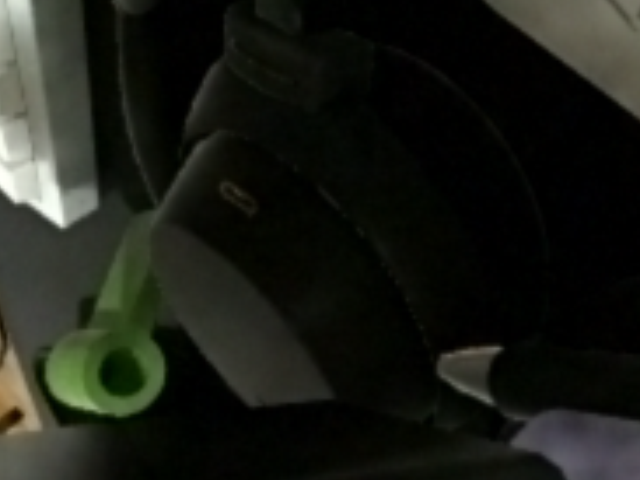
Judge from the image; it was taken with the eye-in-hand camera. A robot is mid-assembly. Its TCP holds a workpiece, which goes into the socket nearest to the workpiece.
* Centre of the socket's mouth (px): [124, 372]
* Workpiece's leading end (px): [445, 366]
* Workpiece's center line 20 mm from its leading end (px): [527, 379]
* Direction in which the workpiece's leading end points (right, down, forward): [-0.58, 0.04, 0.81]

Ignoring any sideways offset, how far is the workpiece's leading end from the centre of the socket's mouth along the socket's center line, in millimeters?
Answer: Unclear from this far: probably 130 to 160 mm. A closer look would settle it.
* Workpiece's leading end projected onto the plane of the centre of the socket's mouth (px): [128, 350]

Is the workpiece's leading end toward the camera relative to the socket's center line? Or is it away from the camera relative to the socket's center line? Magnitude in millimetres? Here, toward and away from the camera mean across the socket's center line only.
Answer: 0.3 mm away
